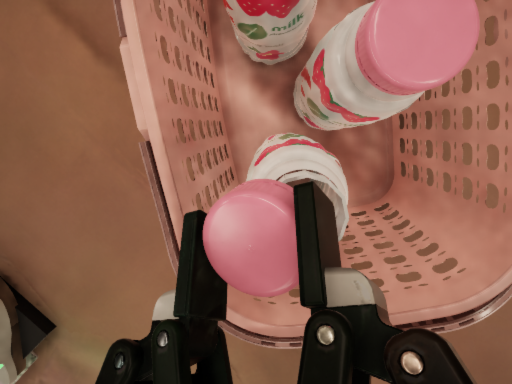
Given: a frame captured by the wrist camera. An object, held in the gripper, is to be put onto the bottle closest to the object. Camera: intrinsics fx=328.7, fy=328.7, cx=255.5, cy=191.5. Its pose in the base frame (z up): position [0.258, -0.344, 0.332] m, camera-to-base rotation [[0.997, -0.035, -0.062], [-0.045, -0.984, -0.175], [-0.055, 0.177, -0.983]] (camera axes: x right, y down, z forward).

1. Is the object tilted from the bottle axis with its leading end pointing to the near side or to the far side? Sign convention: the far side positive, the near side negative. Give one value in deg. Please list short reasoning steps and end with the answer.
Leading end at (267, 229)
10 mm back along its center line: (257, 240)
If it were straight, that would be at (266, 237)
The difference has a component of 2.3 px to the far side
At about 2.73 px/mm, that's 2.3 / 2.73 = 0.8 mm
Its rear end leans asin(0.8 / 10) = 5° that way, so its leading end points to the near side
=> -5
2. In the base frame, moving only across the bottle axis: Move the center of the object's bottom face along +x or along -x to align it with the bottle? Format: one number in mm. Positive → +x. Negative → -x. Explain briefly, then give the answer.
Move right ≈ 15.5 mm, along [0.99, 0.10, 0.00]
Move to the far side ≈ -0.7 mm, along [0.10, -0.99, 0.00]
x: 15.5 × 0.99 + -0.7 × 0.1 = 15.3 mm
=> +15.3
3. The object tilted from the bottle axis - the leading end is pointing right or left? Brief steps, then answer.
Leading end at (267, 229)
10 mm back along its center line: (257, 240)
If it were straight, that would be at (266, 237)
The difference has a component of 9.2 px left
At about 2.83 px/mm, that's 9.2 / 2.83 = 3.3 mm
Its rear end leans asin(3.3 / 10) = 19° that way, so its leading end points right
=> right
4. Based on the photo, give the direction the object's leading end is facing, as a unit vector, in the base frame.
[0.32, 0.12, -0.94]
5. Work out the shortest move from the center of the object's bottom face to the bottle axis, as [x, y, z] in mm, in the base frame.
[15.3, 2.3, 0.0]
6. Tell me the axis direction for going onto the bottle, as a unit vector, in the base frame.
[0.00, 0.00, -1.00]
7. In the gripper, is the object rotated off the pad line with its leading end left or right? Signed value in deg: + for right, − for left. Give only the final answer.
0
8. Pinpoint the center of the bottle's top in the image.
(305, 216)
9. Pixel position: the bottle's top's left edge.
(263, 222)
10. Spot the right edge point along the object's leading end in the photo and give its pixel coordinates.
(319, 229)
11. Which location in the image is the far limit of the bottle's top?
(310, 257)
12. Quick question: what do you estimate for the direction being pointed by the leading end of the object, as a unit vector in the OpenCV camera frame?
[0.36, -0.29, 0.88]
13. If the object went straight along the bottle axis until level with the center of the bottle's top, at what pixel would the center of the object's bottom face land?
(267, 223)
